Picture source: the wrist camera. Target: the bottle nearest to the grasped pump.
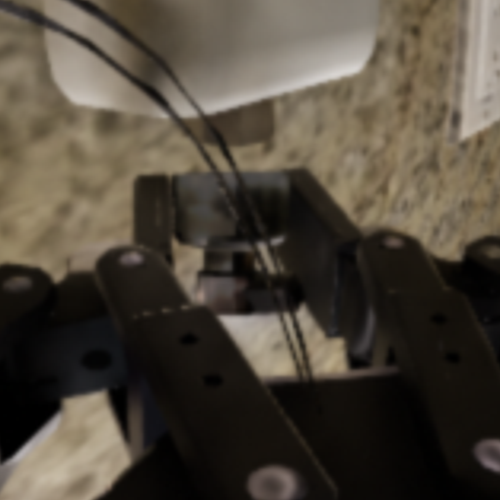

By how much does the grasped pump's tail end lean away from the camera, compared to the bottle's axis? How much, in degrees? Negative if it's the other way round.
-18

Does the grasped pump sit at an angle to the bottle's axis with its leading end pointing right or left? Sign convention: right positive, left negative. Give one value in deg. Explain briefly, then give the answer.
Leading end at [229, 169]
30 mm back along its center line: [228, 308]
If it were straight, that would be at [226, 292]
The difference has a component of 2.2 px right
At about 4.48 px/mm, that's 2.2 / 4.48 = 0.5 mm
Its tail end leans asin(0.5 / 30) = 1° that way, so its leading end points left
Final answer: -1

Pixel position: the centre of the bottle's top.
[229, 132]

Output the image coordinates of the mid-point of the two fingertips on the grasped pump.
[222, 207]

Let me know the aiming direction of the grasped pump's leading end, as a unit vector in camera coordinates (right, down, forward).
[0.00, -1.00, -0.06]

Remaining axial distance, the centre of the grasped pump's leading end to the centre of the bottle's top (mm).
8.2 mm

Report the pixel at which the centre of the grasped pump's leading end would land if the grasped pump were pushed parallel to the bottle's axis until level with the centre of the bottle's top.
[230, 132]
